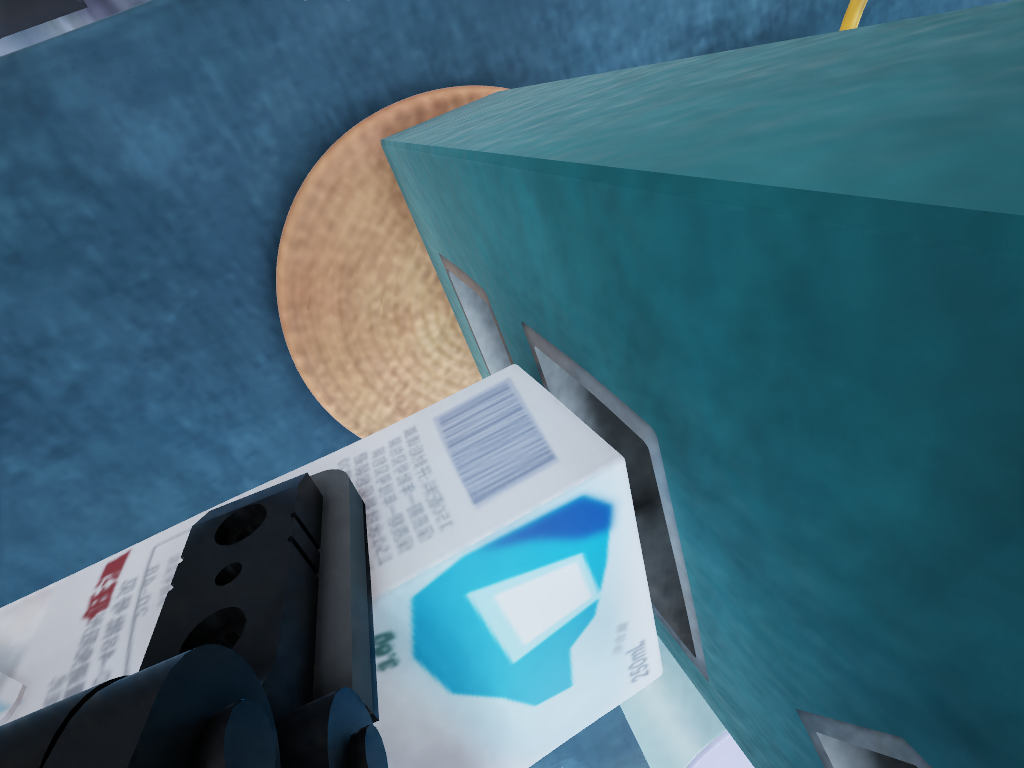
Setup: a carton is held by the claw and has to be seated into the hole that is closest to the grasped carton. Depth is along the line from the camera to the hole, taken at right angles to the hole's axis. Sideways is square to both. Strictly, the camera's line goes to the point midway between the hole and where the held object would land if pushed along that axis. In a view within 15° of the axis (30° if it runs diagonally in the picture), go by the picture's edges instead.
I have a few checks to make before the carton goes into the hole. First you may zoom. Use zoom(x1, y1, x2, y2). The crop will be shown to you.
zoom(270, 228, 810, 768)
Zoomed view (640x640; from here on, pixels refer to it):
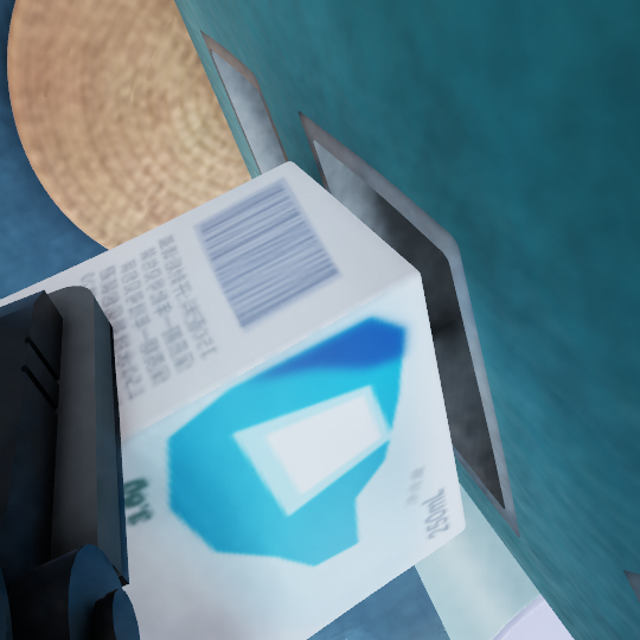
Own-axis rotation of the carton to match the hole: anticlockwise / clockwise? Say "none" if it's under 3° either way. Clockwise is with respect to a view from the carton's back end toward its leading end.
none
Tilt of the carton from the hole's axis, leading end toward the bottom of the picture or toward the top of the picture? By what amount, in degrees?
0°
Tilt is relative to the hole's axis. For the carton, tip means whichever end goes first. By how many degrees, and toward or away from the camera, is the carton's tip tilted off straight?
5 degrees, away from the camera.
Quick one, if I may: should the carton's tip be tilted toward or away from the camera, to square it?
Toward
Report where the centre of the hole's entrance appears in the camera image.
(409,326)
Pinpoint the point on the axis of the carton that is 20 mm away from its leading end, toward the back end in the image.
(284,399)
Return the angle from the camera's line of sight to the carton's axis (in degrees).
75°
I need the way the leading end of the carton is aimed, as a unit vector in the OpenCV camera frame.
[0.88, -0.42, 0.24]
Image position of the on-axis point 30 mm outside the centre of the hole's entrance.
(262,413)
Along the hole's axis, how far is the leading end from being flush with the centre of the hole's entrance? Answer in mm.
5.7 mm
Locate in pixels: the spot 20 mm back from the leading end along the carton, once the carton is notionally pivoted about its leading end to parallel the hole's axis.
(284,400)
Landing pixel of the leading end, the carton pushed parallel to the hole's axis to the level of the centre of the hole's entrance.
(407,328)
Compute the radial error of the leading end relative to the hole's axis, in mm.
2.3 mm
